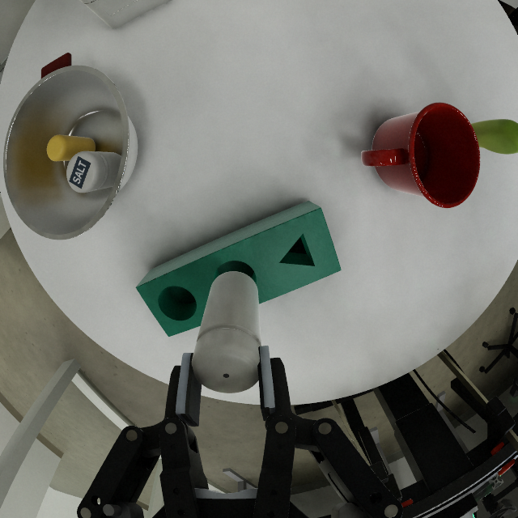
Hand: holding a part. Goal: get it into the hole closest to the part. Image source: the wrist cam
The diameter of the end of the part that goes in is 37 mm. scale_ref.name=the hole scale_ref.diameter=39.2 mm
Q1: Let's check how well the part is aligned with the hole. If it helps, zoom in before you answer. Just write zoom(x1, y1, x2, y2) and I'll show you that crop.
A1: zoom(170, 210, 370, 410)
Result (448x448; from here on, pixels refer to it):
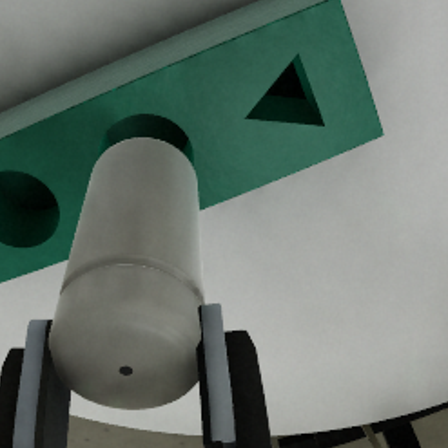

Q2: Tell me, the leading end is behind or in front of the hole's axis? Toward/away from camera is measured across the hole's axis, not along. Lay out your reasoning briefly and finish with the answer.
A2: Leading end at x=144, y=182, hole at x=145, y=158
Gap along the axis ≈ 32.6 mm
Pushed straight in, it lands at x=147, y=144
Its miss has a component of 14.0 px toward the viewer
Scale that way ≈ 2.24 px/mm
Offset = 14.0 / 2.24 = 6.2 mm
Answer: in front

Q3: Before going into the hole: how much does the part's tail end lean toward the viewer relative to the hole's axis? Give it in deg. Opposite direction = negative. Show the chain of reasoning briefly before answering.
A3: If it were straight, the part would be seen about 28° from end-on
It's seen about 30° from end-on
Its tail end leans 30 - 28 = 2° away from the viewer, so its leading end points toward the viewer
Answer: -2

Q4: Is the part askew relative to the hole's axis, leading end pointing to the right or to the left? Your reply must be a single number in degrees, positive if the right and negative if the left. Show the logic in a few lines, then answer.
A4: Leading end at x=144, y=182
50 mm back along its center line: x=135, y=271
If it were straight, that would be at x=138, y=266
The difference has a component of 2.2 px to the left
At about 3.66 px/mm, that's 2.2 / 3.66 = 0.6 mm
Its tail end leans asin(0.6 / 50) = 1° that way, so its leading end points to the right
Answer: 1
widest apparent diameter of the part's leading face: 103 px
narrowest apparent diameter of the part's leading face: 88 px
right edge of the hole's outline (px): x=193, y=162
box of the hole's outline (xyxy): [97, 113, 193, 200]
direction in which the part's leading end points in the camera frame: [-0.03, -0.38, 0.92]
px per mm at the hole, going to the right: 2.5
